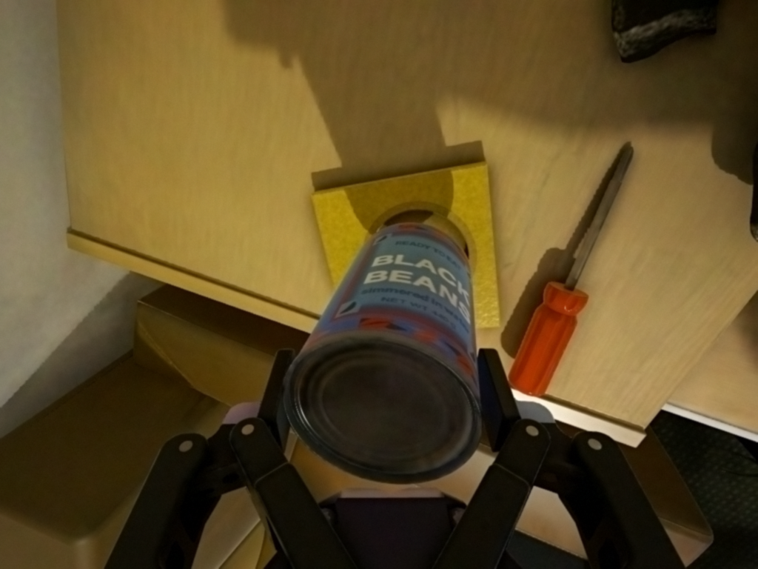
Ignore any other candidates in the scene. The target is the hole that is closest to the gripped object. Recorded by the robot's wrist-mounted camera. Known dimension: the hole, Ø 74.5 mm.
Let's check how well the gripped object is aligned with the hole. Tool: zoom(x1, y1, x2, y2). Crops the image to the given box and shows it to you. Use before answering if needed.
zoom(240, 100, 600, 460)
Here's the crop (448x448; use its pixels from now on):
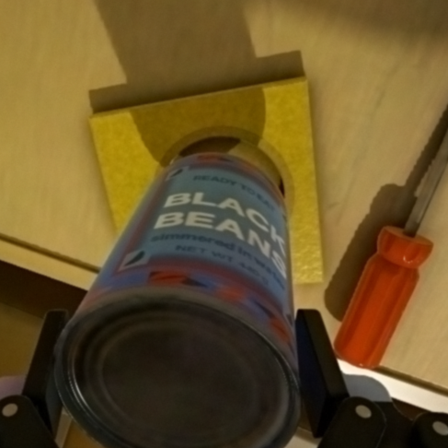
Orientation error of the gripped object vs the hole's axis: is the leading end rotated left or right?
Left
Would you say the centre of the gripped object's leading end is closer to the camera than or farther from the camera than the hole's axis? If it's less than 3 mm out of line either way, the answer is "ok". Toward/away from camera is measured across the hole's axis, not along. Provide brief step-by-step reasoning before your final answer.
Leading end at (213, 221), hole at (221, 197)
Gap along the axis ≈ 50.3 mm
Pushed straight in, it lands at (223, 191)
Its miss has a component of 6.8 px closer to the camera
Scale that way ≈ 1.58 px/mm
Offset = 6.8 / 1.58 = 4.3 mm
So: Closer
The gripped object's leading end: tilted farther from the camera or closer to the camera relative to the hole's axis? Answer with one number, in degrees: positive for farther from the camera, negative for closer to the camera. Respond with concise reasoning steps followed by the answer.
Leading end at (213, 221)
50 mm back along its center line: (200, 277)
If it were straight, that would be at (198, 267)
The difference has a component of 9.9 px farther from the camera
At about 2.14 px/mm, that's 9.9 / 2.14 = 4.6 mm
Its tail end leans asin(4.6 / 50) = 5° that way, so its leading end points closer to the camera
So: -5
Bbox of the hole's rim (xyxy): [161, 136, 284, 253]
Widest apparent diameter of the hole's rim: 123 px
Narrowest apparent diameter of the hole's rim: 116 px
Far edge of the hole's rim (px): (204, 250)
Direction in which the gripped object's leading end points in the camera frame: [0.19, -0.47, 0.86]
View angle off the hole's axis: 20°
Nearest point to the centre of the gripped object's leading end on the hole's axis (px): (211, 229)
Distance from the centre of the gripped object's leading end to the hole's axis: 4.3 mm
